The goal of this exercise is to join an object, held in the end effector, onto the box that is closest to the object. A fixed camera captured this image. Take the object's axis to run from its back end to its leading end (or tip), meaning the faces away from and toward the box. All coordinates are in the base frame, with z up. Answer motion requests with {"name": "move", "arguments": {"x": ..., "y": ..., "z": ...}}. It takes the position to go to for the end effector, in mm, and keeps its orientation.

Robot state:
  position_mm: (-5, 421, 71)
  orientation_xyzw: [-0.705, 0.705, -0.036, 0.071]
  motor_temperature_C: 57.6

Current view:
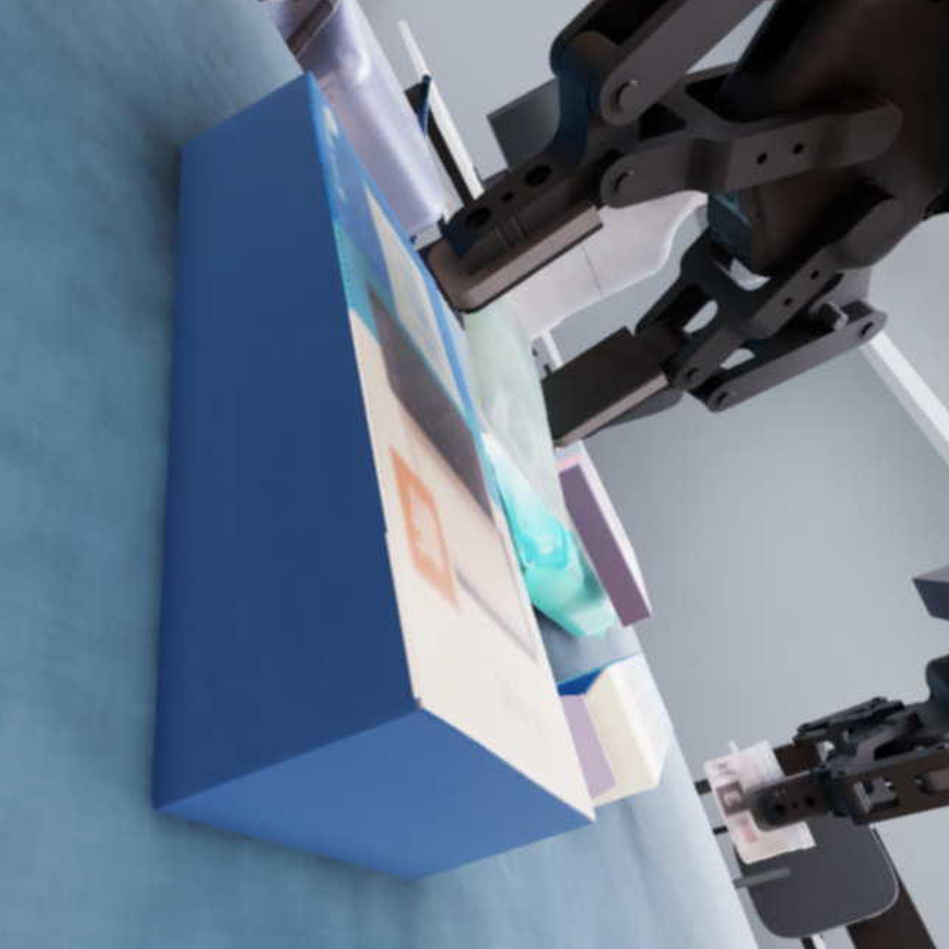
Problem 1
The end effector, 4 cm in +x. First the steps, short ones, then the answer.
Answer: Now at (-5, 421, 71)
Move by (40, 0, 0)
x: -5 + 40 = 35
y: 421 + 0 = 421
z: 71 + 0 = 71
=> {"name": "move", "arguments": {"x": 35, "y": 421, "z": 71}}
